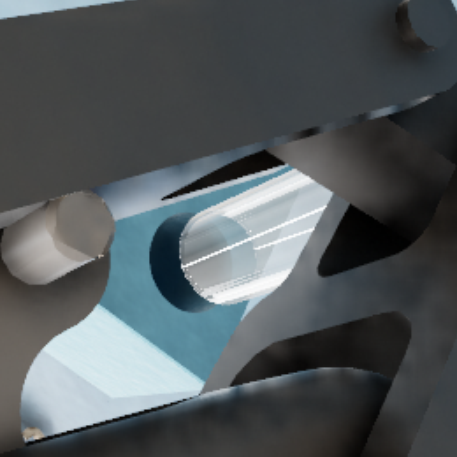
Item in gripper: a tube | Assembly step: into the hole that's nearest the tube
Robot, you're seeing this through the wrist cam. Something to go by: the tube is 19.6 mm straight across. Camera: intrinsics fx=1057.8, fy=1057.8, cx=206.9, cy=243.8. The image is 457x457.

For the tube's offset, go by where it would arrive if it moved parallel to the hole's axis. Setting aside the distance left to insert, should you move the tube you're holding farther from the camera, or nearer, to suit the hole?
Nearer
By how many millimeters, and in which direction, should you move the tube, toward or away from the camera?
5.6 mm toward the camera
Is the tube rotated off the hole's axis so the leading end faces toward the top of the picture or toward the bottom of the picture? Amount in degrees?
4 degrees down
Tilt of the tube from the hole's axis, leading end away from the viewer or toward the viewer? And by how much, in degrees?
2 degrees away
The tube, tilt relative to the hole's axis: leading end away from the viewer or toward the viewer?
Away
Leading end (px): x=219, y=256
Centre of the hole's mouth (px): x=192, y=262
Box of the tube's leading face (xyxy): [178, 209, 259, 304]
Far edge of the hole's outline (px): x=230, y=252
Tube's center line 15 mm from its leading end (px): x=263, y=240
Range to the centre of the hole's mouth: 21.1 cm
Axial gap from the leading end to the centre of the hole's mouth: 2.0 mm
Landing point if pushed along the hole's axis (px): x=213, y=258
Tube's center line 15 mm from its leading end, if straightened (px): x=267, y=244
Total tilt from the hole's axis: 4 degrees
